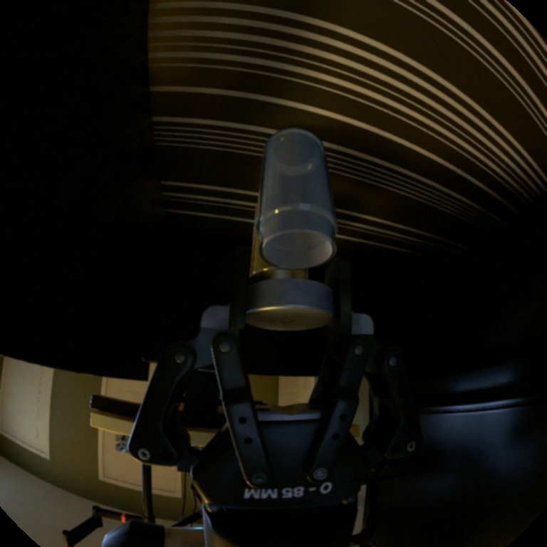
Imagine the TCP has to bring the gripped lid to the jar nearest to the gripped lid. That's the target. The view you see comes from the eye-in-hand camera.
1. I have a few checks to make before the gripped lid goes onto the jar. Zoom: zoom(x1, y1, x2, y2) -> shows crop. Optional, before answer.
zoom(200, 180, 410, 390)
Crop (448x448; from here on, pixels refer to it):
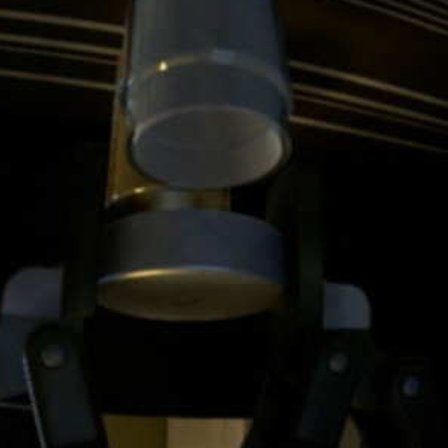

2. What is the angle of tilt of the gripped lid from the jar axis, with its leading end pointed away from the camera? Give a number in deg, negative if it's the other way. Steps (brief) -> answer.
Leading end at [188, 246]
10 mm back along its center line: [188, 288]
If it were straight, that would be at [187, 287]
The difference has a component of 0.3 px farther from the camera
At about 1.27 px/mm, that's 0.3 / 1.27 = 0.2 mm
Its rear end leans asin(0.2 / 10) = 1° that way, so its leading end points closer to the camera
Final answer: -1

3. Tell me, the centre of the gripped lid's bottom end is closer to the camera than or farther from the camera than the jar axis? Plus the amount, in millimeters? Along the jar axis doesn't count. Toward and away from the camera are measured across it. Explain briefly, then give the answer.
Leading end at [188, 246], jar at [206, 114]
Gap along the axis ≈ 30.9 mm
Pushed straight on, it lands at [188, 135]
Its miss has a component of 20.4 px farther from the camera
Scale that way ≈ 2.24 px/mm
Offset = 20.4 / 2.24 = 9.1 mm
Final answer: 9.1 mm farther

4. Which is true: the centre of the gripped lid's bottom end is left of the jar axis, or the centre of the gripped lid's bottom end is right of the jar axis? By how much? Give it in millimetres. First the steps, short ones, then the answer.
Leading end at [188, 246], jar at [206, 114]
Gap along the axis ≈ 30.9 mm
Pushed straight on, it lands at [188, 135]
Its miss has a component of 18.2 px left
Scale that way ≈ 3.97 px/mm
Offset = 18.2 / 3.97 = 4.6 mm
Final answer: 4.6 mm left
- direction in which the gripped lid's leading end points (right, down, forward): [0.03, -0.91, 0.42]
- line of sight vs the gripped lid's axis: 70°
